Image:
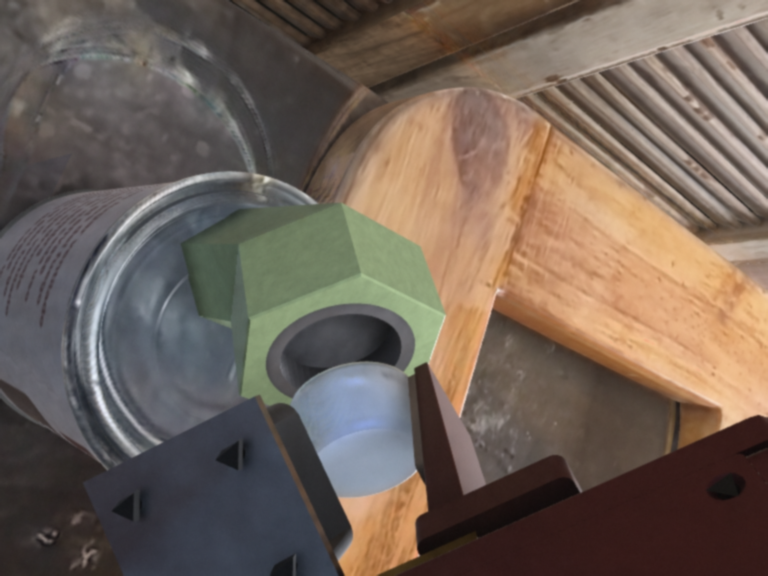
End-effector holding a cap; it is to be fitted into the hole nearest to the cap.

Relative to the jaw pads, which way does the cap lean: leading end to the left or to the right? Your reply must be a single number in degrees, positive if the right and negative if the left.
1

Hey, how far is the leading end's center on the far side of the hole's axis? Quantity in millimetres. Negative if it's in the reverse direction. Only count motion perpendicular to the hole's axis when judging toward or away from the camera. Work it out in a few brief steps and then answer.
Leading end at [352, 404], hole at [341, 357]
Gap along the axis ≈ 19.9 mm
Pushed straight in, it lands at [338, 344]
Its miss has a component of 13.4 px nearer to the camera
Scale that way ≈ 2.46 px/mm
Offset = 13.4 / 2.46 = 5.4 mm
Answer: -5.4

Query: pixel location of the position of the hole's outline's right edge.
[401, 342]

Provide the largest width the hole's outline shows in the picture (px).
123

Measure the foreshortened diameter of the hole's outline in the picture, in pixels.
79

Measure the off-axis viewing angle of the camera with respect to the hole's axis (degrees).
50

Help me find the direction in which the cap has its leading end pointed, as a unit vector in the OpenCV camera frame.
[-0.21, -0.68, 0.70]

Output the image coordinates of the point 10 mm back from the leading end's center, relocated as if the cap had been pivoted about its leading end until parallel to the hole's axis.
[360, 438]
